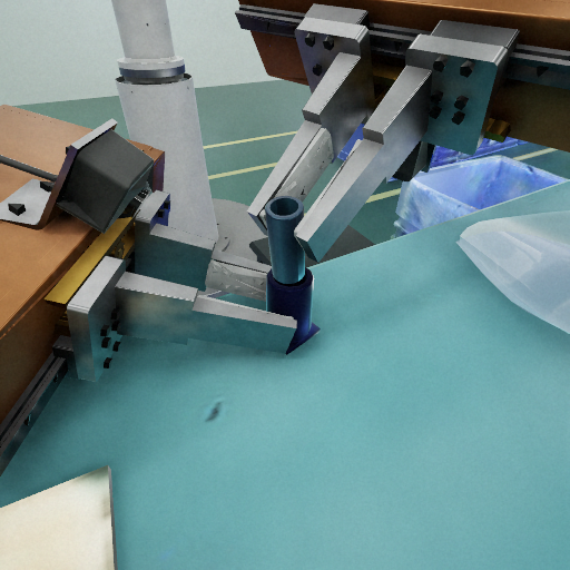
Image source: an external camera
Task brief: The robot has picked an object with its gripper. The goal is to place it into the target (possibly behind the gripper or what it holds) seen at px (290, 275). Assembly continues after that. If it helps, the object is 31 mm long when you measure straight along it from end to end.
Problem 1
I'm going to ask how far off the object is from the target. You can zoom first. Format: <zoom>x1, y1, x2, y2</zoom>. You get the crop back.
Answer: <zoom>220, 150, 380, 310</zoom>
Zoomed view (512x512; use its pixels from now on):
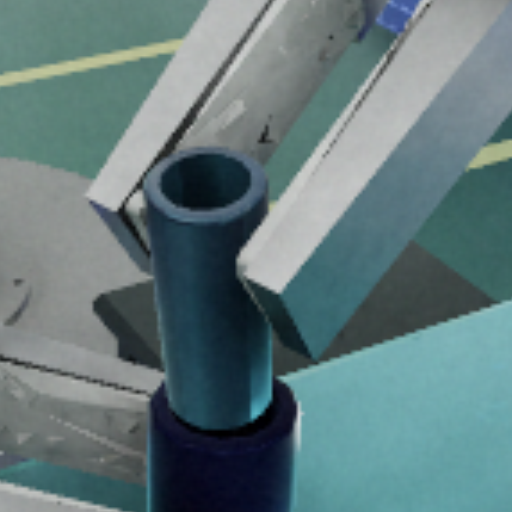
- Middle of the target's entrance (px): (224, 402)
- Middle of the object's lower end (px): (220, 392)
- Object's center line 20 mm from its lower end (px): (211, 265)
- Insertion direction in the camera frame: [-0.01, 0.77, 0.64]
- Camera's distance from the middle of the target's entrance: 14.1 cm
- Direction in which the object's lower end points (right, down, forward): [0.06, 0.65, 0.76]
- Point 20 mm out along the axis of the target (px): (227, 263)
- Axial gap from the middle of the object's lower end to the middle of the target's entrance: 4 mm
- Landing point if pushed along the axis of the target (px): (219, 421)
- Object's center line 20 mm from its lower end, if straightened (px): (222, 246)

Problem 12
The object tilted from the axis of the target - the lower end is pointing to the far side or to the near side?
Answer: Far side

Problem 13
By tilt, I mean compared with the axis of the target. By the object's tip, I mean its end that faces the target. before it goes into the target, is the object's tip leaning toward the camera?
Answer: no

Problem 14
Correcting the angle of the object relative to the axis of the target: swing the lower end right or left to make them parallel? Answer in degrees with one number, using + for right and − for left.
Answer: -3

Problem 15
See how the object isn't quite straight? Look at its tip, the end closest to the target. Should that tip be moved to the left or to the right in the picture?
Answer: Left

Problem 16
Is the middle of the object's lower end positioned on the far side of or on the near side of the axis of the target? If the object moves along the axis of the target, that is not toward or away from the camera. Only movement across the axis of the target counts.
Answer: Near side

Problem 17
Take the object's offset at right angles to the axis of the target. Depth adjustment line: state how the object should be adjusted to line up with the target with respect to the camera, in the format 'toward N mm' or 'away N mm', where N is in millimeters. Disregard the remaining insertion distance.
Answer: away 4 mm
